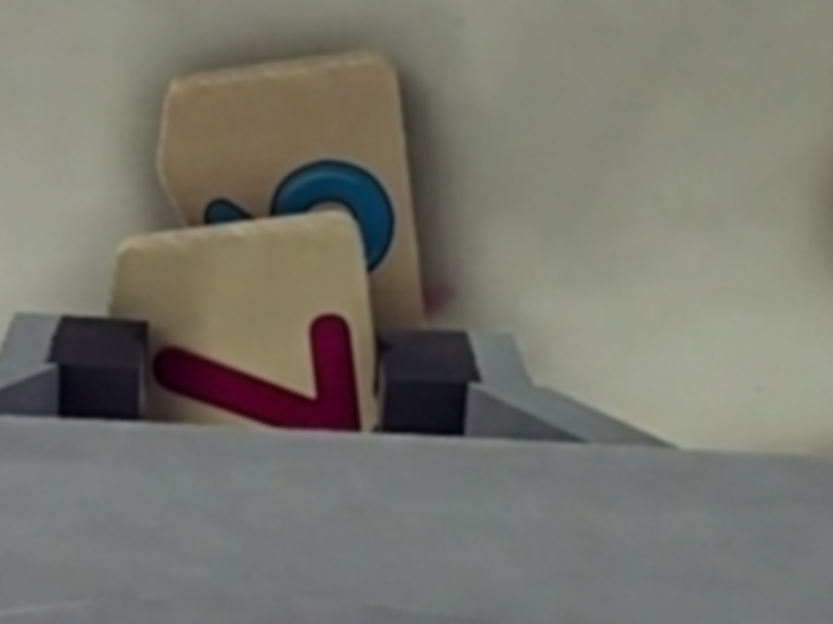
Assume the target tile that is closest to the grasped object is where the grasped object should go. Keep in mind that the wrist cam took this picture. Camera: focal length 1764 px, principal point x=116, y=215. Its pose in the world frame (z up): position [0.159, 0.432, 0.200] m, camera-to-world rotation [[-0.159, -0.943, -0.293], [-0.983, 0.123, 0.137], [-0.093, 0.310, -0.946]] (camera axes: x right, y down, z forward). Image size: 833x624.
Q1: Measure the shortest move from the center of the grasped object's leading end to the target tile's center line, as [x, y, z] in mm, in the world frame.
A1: [12.6, -6.3, 0.0]

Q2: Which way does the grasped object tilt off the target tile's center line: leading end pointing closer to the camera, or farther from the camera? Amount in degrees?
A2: farther, 6°

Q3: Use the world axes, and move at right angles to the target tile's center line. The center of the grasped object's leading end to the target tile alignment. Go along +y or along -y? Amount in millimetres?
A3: -y, 6.3 mm

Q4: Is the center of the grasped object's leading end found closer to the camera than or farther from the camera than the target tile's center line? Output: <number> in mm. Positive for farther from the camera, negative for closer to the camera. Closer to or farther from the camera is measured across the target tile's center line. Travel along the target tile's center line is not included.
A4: 13.4

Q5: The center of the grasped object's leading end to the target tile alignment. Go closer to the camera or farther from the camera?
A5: closer

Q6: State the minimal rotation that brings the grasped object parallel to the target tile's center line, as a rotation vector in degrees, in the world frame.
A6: [-2, -6, 0]

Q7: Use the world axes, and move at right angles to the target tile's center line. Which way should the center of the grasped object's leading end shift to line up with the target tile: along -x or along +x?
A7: +x

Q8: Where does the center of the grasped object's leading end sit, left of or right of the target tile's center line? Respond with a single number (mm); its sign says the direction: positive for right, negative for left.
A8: -4.2

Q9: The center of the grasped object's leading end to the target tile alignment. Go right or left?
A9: right

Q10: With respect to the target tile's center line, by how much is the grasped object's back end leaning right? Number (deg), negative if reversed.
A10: 1

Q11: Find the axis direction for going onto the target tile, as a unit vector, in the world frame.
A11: [0.00, 0.00, -1.00]

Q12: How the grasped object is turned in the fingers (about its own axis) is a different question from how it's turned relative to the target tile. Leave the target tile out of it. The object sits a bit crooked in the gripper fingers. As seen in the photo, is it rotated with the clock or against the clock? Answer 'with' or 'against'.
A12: against

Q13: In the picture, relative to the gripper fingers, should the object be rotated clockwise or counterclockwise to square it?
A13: It should be rotated clockwise.

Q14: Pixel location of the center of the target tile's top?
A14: x=290, y=223

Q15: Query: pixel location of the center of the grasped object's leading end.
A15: x=247, y=380

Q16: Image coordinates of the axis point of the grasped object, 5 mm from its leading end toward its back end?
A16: x=247, y=394

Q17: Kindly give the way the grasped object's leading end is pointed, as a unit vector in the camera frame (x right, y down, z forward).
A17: [0.08, -0.20, 0.98]

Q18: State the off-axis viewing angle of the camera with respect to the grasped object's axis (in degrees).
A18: 17°

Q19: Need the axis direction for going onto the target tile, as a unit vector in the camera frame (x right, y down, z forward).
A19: [0.09, -0.31, 0.95]

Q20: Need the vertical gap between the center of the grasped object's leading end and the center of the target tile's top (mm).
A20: 14.9 mm

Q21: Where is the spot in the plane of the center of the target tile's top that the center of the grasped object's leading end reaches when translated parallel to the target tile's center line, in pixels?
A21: x=250, y=330

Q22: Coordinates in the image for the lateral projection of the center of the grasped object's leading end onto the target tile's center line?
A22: x=290, y=267
